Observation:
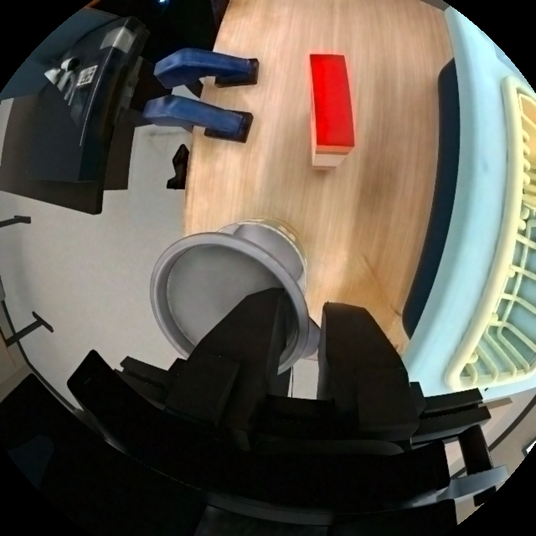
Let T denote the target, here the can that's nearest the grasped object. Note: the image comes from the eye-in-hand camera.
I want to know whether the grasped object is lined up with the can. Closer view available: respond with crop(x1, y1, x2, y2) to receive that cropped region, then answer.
crop(120, 130, 340, 350)
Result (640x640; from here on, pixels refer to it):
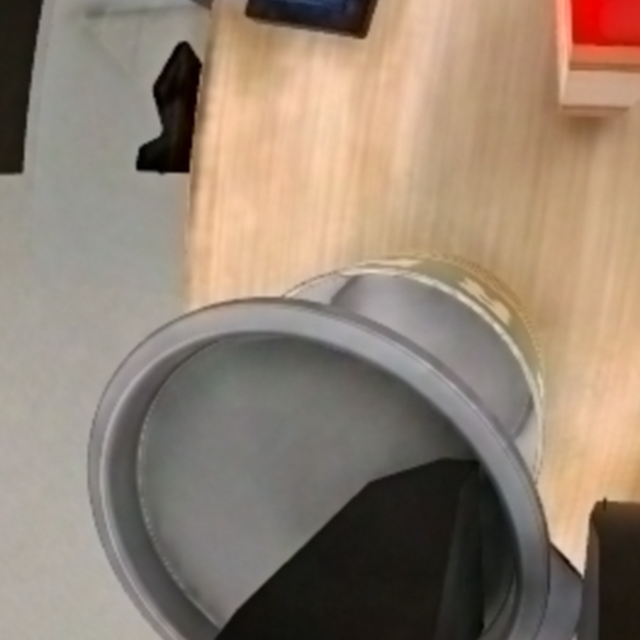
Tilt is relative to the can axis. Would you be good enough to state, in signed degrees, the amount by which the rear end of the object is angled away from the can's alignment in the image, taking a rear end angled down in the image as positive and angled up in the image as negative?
+3°
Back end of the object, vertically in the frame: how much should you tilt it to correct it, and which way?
3°, up
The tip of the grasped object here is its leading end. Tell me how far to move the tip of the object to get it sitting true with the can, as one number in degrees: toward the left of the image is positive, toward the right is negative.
2°
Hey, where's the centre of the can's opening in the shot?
(375, 435)
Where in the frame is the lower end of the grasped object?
(312, 524)
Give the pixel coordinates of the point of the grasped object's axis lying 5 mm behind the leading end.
(298, 543)
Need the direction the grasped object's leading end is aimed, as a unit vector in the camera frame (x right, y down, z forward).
[0.21, -0.35, 0.91]
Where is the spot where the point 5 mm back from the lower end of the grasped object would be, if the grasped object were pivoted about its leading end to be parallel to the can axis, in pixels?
(300, 541)
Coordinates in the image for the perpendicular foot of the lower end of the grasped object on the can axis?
(311, 524)
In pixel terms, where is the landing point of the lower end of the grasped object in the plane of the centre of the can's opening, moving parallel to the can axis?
(376, 435)
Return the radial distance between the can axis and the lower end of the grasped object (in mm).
0
